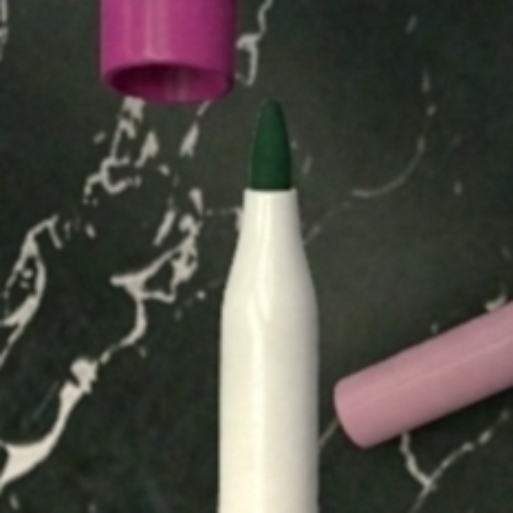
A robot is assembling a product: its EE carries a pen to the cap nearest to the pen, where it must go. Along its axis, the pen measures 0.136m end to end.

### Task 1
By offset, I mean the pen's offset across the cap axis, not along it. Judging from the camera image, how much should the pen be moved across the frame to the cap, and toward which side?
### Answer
8.2 mm toward the left
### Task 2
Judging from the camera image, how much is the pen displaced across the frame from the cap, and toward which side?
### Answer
8.2 mm toward the right
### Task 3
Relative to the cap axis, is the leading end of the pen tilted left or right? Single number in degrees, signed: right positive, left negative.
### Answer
-1
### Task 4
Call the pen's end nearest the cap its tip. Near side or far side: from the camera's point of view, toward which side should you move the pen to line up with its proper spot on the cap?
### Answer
Far side
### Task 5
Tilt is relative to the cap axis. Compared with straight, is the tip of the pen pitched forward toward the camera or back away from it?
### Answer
The tip is pitched forward toward the camera.
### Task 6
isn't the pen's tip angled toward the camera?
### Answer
yes
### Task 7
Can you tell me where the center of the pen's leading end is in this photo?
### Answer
(271,98)
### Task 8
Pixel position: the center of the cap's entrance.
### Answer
(168,83)
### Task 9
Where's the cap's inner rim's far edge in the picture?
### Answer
(170,101)
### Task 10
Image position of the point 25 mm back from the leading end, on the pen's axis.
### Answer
(269,413)
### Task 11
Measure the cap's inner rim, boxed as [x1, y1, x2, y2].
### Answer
[110, 64, 225, 101]
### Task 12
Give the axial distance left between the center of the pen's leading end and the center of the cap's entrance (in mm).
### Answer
2.1 mm
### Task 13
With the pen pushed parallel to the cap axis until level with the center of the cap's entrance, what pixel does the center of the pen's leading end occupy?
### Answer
(272,70)
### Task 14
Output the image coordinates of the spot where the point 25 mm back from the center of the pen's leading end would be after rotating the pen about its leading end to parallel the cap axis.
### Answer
(266,420)
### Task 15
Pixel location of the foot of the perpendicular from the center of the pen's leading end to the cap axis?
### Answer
(168,110)
